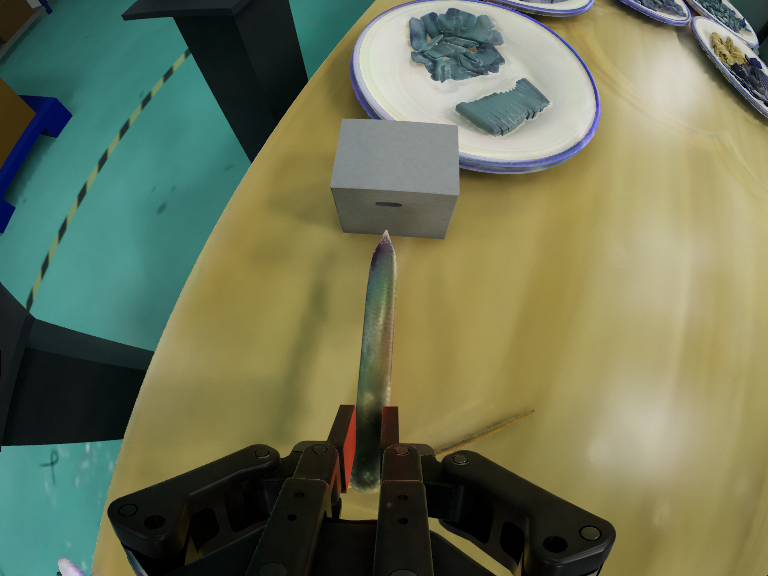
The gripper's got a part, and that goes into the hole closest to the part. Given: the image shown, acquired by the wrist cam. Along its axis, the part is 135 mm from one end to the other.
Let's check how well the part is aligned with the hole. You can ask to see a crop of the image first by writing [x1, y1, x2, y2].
[310, 150, 480, 320]
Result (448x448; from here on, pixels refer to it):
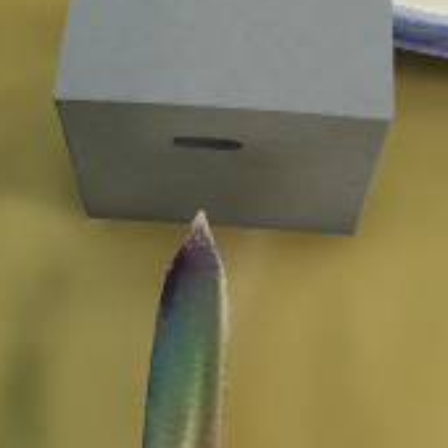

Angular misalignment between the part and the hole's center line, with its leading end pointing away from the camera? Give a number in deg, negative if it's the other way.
9

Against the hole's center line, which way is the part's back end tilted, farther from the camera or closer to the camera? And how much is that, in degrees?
closer, 9°

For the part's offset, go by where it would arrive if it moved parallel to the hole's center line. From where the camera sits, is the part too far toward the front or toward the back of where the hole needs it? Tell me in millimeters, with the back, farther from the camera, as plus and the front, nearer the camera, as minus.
+5.3 mm

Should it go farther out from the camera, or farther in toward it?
Farther in toward the camera, 5.3 mm.

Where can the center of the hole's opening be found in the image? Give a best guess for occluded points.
(206, 143)

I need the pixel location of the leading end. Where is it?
(201, 210)

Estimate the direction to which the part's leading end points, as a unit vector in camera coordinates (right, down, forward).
[0.07, -0.91, 0.41]

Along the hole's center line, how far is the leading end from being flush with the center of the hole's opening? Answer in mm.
13.1 mm

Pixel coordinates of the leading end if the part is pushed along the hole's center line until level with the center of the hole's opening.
(206, 155)

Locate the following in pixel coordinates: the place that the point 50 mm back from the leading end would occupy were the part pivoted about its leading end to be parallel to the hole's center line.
(181, 446)

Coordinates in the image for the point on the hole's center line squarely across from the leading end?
(201, 199)
